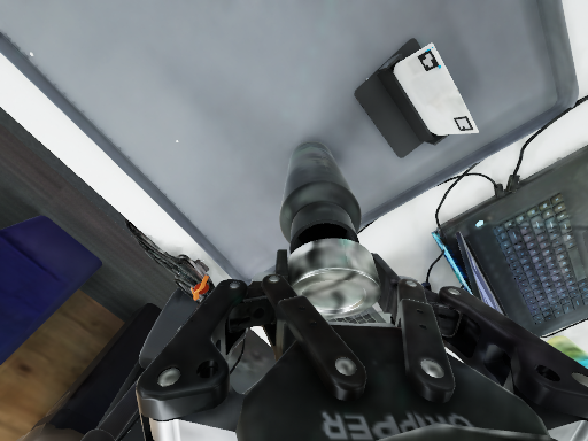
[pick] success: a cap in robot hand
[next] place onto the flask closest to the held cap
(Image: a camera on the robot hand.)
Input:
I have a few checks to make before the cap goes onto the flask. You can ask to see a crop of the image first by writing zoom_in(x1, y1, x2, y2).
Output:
zoom_in(240, 200, 390, 350)
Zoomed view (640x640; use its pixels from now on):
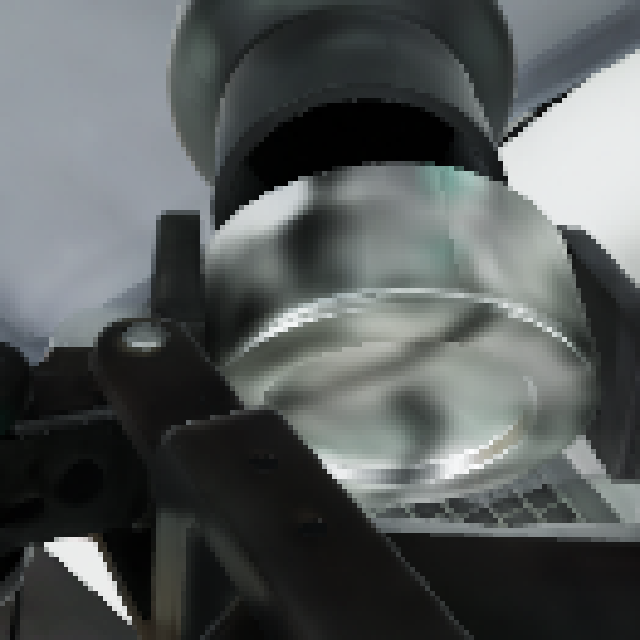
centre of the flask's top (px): (360, 216)
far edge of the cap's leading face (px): (395, 380)
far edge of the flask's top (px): (379, 332)
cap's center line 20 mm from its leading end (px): (393, 401)
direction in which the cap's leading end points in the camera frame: [0.00, -0.68, 0.73]
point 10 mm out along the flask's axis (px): (366, 252)
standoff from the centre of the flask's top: 12.6 mm
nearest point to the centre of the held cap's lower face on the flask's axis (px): (367, 262)
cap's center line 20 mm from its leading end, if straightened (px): (393, 375)
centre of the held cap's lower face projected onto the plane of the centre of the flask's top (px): (370, 237)
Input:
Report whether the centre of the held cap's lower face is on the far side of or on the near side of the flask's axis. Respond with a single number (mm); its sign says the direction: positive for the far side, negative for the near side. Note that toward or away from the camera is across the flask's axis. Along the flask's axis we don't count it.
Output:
4.6
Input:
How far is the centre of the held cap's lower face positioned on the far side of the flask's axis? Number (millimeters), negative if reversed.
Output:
4.6
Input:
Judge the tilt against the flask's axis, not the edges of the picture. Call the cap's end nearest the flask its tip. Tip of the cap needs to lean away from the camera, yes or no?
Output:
Yes
